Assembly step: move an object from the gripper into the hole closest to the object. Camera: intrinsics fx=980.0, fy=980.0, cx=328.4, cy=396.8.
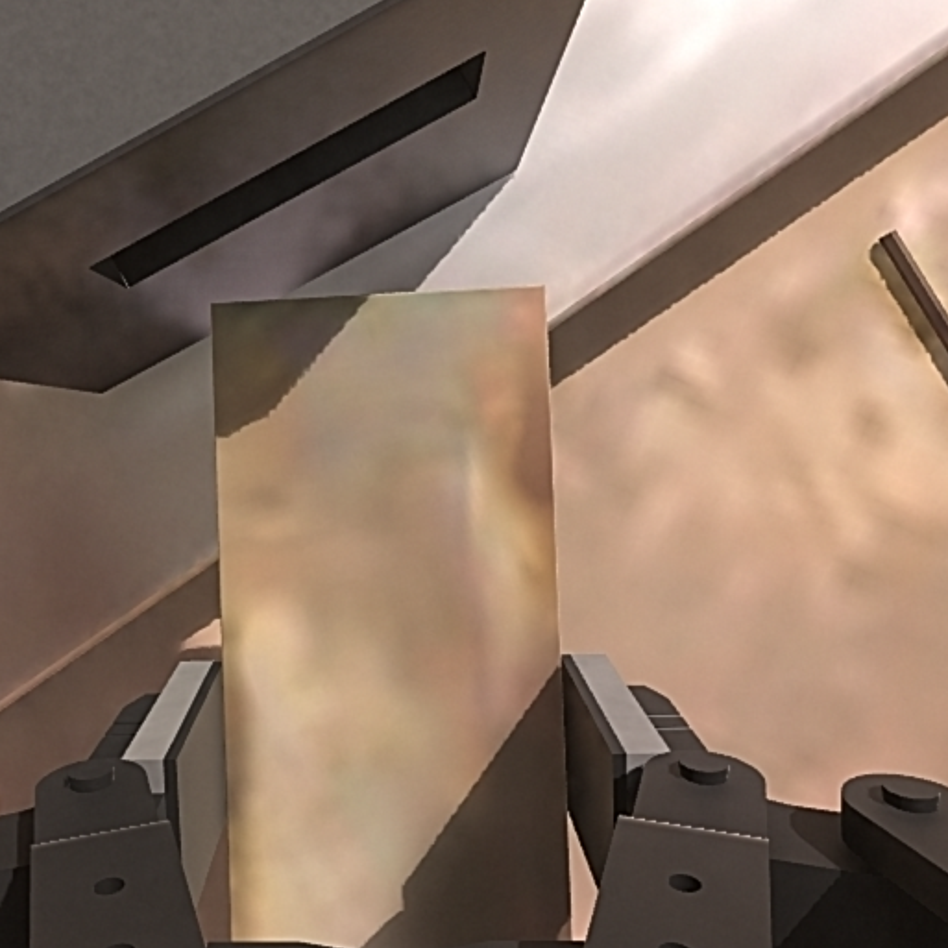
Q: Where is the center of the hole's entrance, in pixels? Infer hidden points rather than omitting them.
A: (292, 178)
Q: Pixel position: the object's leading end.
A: (376, 298)
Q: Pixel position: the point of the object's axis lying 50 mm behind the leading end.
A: (392, 623)
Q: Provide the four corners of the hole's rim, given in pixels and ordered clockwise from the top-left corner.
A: (87, 267), (486, 49), (476, 98), (127, 288)
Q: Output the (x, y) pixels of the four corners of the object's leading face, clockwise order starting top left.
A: (209, 302), (546, 284), (534, 294), (223, 311)
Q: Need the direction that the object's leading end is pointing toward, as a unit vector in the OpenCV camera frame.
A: [-0.05, -1.00, 0.03]
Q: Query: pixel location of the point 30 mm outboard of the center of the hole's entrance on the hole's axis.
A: (400, 380)
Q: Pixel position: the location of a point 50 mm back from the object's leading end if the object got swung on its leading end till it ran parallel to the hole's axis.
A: (531, 588)
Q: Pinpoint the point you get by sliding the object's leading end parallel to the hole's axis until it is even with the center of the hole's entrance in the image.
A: (329, 210)
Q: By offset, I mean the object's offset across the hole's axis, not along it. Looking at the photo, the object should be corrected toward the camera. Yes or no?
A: Yes
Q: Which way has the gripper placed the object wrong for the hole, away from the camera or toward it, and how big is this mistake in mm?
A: Away from the camera, 24.9 mm.
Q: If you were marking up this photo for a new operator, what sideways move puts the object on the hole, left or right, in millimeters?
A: Left, 2.4 mm
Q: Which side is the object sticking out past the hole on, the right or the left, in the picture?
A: right
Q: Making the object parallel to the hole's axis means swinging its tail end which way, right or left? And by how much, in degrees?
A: Right, 25°
